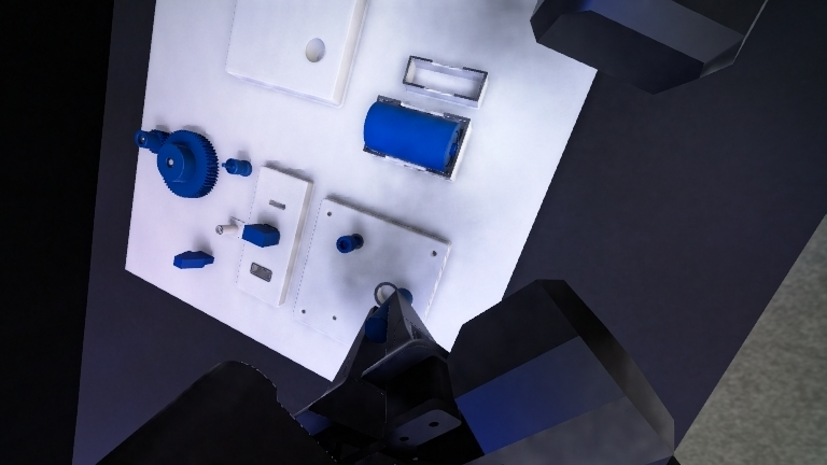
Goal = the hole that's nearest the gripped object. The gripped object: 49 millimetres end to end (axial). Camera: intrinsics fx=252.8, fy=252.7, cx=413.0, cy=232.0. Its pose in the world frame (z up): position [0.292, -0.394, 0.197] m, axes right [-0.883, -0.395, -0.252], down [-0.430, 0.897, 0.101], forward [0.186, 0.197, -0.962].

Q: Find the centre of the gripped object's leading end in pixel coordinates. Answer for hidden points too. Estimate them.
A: [402, 298]
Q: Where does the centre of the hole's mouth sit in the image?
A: [387, 295]
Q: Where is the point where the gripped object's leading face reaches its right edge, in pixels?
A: [413, 299]
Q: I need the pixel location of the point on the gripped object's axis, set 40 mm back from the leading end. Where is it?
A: [383, 322]
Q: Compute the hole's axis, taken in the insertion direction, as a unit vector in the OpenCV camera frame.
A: [0.25, -0.10, 0.96]
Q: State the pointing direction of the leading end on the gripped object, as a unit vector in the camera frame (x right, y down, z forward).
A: [0.25, -0.12, 0.96]
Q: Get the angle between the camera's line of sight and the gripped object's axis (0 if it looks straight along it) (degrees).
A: 27.4°
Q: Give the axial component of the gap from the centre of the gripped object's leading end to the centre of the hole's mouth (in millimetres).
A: 5.7 mm
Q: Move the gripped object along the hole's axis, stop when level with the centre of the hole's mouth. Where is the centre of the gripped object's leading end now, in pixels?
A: [404, 295]
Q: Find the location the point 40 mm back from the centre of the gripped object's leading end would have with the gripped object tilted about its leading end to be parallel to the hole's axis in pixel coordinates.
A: [383, 321]
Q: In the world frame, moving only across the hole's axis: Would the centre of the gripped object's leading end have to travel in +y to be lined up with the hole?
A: yes
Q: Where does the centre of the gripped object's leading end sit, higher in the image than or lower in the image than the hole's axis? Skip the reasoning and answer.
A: higher
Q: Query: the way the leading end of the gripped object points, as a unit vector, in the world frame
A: [0.01, -0.02, -1.00]
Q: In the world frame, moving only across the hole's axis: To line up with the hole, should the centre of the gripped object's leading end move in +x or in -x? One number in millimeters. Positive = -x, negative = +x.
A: -12.7
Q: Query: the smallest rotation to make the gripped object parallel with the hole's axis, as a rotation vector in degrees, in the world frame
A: [1, 0, 0]
